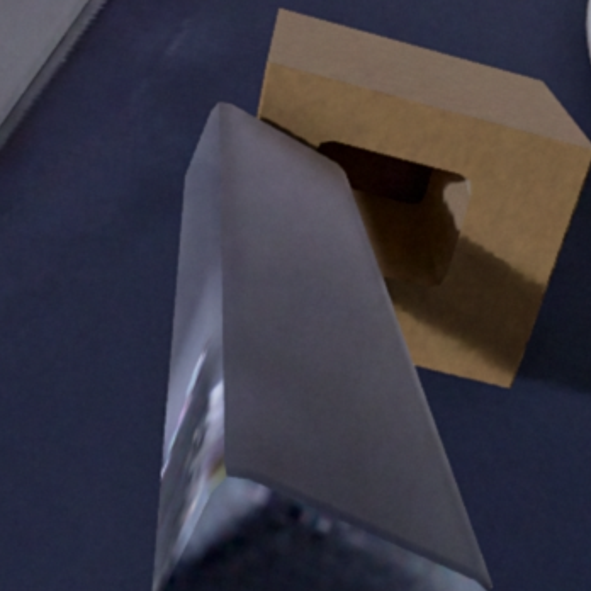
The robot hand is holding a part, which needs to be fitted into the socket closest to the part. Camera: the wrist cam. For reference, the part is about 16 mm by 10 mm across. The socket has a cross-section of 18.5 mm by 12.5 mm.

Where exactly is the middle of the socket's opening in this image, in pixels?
[382, 216]
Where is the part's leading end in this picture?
[264, 178]
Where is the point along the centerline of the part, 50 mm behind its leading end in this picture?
[285, 333]
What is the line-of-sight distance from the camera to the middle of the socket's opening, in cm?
15.0 cm
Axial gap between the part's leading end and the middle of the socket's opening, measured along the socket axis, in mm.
Can't tell exactly when looking along the axis: about 0 to 7 mm. A side view would settle it.
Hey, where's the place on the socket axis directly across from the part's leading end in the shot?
[383, 225]
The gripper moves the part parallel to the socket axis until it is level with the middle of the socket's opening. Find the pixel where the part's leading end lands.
[265, 170]
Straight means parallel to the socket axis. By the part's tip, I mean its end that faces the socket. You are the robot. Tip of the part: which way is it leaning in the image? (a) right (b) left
b
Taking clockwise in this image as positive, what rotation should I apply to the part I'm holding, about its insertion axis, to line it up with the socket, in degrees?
-13.9°
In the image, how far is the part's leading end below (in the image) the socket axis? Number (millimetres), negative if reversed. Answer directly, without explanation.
-4.7
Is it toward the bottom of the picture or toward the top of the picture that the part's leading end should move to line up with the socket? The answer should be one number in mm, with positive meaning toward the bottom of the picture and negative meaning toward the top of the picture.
4.7
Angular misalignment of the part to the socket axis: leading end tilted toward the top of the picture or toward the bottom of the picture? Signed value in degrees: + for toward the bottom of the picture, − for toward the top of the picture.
0.1
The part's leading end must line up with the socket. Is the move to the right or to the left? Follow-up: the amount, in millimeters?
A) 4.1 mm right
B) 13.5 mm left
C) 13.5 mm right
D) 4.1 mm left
C
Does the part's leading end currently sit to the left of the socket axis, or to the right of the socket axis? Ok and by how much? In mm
left, 13.5 mm
